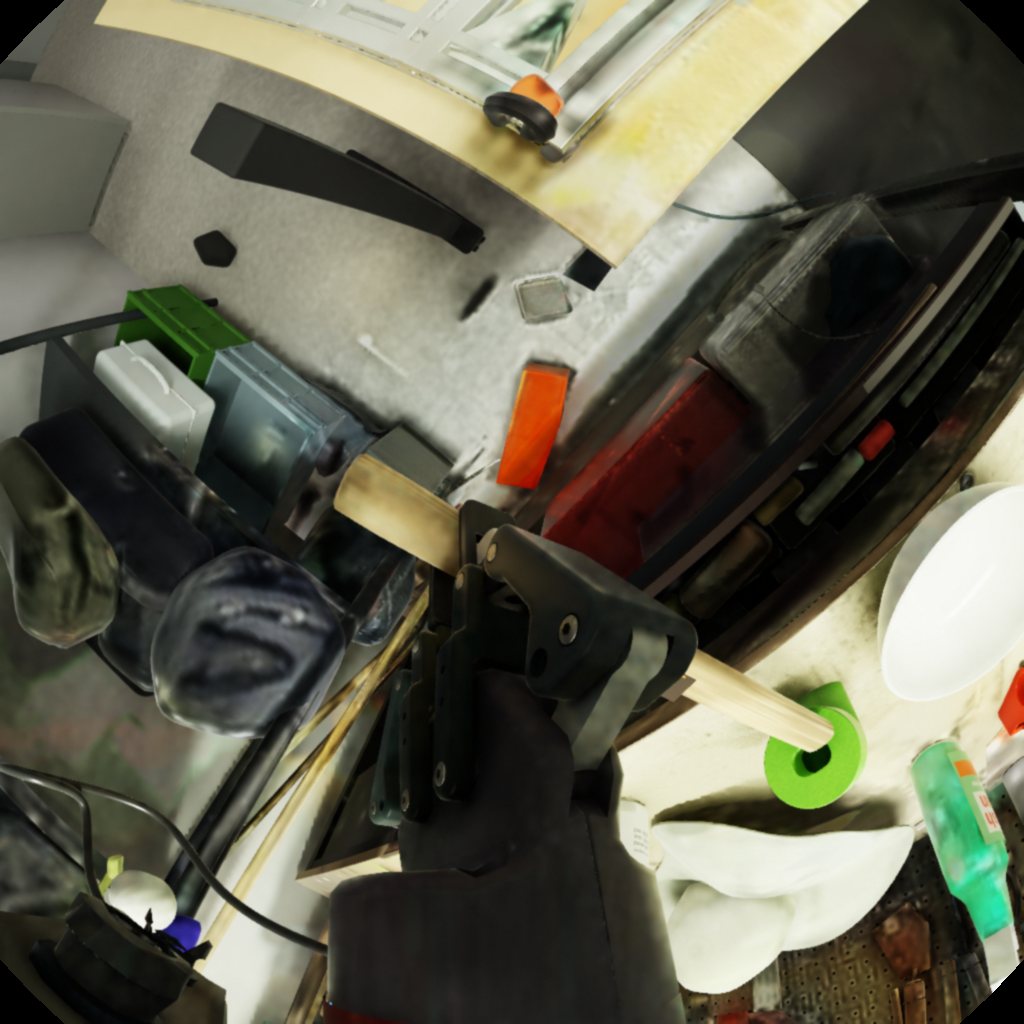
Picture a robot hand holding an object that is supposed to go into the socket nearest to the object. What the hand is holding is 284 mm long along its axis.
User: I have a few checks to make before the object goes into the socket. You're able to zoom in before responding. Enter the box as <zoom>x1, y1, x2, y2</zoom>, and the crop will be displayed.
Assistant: <zoom>710, 670, 860, 820</zoom>
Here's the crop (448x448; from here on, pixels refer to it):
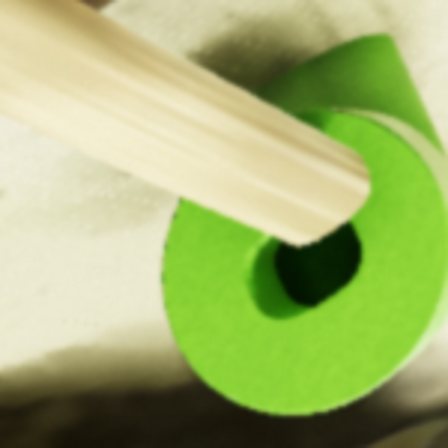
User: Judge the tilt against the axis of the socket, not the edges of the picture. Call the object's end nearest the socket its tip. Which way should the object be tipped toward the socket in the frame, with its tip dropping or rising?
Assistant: rising
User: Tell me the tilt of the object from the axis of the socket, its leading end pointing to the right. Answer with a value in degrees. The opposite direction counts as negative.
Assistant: 14
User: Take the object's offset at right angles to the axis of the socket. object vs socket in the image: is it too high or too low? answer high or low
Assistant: high
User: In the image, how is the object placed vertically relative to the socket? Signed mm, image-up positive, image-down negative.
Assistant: +12.2 mm
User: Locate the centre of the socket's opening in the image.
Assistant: [302, 262]
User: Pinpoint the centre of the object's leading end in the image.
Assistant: [324, 198]
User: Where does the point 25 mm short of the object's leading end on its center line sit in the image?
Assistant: [260, 167]
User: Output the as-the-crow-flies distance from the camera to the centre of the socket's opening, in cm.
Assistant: 31.4 cm
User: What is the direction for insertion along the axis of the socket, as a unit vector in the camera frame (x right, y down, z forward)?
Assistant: [0.76, 0.35, 0.55]
